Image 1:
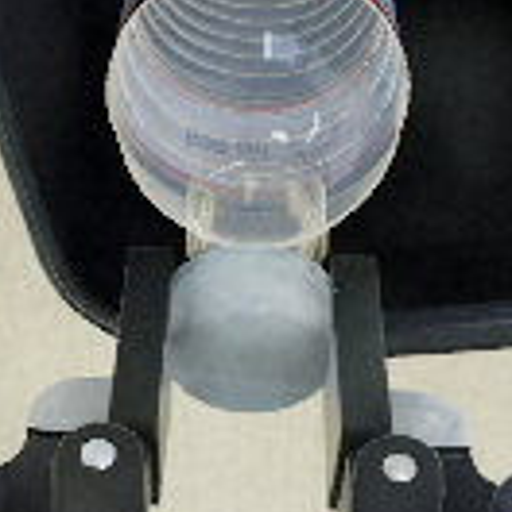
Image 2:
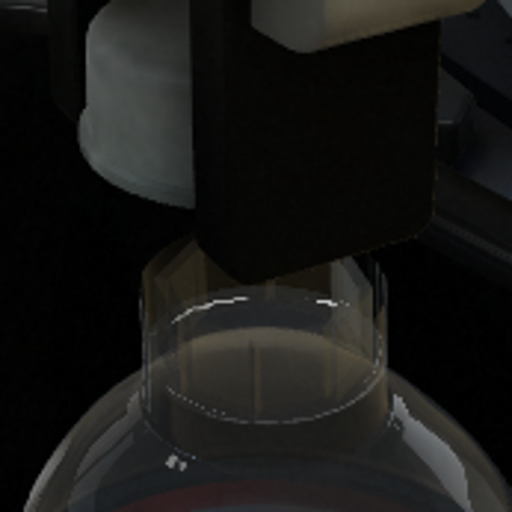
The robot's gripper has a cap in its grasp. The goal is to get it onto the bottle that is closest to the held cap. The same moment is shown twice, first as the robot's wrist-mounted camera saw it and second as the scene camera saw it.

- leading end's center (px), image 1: (251, 307)
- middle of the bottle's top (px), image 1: (256, 246)
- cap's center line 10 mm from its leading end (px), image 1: (250, 353)
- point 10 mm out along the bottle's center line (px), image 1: (256, 285)
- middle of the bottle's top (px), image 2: (261, 282)
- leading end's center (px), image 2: (227, 135)
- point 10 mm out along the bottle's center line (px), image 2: (259, 200)
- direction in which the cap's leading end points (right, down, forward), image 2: [0.10, 0.89, 0.44]
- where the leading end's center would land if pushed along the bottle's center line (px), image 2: (233, 297)
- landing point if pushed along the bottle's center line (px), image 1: (252, 230)
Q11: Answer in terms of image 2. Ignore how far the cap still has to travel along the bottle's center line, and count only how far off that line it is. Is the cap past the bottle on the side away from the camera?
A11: No
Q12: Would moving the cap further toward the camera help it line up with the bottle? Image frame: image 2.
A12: No
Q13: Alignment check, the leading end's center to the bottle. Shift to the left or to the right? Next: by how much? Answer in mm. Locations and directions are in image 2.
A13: 2.9 mm right
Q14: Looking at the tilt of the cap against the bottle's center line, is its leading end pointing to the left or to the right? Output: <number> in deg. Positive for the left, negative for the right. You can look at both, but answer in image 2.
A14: 1
